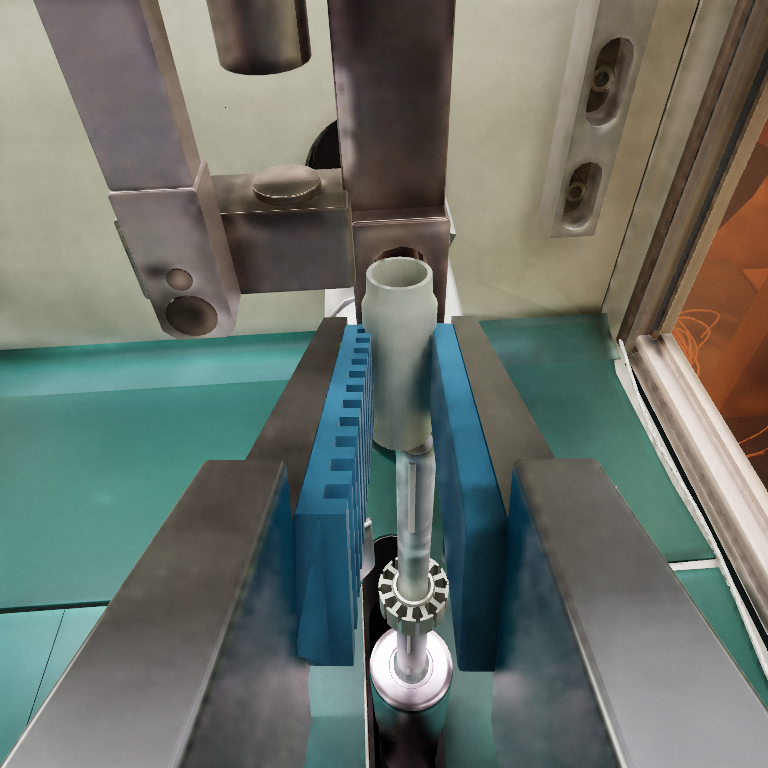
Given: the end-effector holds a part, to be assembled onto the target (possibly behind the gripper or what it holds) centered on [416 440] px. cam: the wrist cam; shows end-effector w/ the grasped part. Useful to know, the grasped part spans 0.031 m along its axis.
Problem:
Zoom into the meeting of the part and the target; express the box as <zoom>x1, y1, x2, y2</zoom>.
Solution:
<zoom>310, 290, 520, 500</zoom>
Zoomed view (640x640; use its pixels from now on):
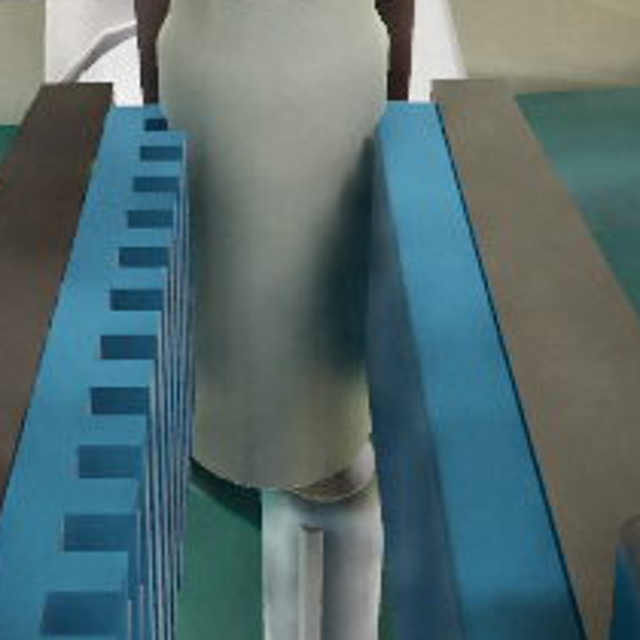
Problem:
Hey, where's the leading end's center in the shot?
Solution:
(274, 423)
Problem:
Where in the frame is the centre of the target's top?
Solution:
(324, 458)
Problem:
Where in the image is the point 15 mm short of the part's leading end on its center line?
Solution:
(273, 215)
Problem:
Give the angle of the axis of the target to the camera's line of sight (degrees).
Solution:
37.7
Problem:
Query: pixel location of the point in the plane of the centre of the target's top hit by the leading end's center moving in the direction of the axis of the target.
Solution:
(274, 456)
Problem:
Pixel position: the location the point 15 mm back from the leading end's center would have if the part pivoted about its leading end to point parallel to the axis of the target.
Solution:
(272, 237)
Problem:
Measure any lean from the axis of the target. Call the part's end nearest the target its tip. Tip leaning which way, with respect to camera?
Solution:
Toward the camera.
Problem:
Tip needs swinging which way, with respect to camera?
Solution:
Away from the camera.
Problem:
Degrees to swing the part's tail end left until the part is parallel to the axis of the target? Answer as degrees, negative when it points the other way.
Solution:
0.0
